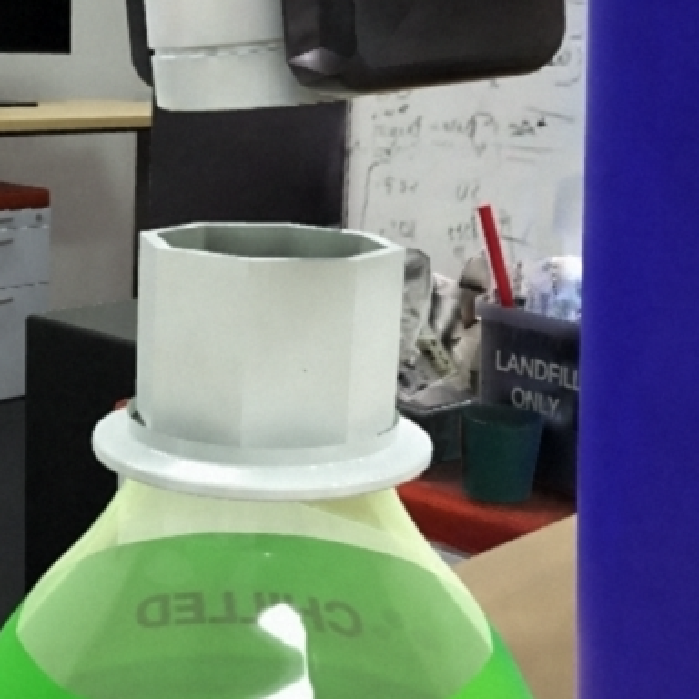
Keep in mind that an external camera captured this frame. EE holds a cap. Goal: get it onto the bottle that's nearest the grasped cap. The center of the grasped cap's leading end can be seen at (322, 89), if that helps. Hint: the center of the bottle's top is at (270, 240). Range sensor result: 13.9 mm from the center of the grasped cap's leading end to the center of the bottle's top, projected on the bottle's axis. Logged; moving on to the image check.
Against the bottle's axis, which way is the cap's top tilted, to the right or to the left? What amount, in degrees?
left, 8°

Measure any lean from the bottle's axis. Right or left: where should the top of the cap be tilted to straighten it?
right

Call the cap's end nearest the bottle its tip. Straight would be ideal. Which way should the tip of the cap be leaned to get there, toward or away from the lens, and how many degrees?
Toward the lens, 2°

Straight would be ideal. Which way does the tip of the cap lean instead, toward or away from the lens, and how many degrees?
Away from the lens, 2°

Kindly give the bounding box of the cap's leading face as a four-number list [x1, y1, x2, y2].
[157, 69, 490, 111]

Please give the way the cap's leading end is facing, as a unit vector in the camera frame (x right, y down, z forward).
[0.11, 0.96, 0.25]

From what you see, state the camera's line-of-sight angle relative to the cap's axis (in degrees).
86°

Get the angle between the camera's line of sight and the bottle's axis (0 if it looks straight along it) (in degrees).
82°

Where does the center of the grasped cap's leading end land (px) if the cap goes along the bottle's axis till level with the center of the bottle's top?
(314, 243)
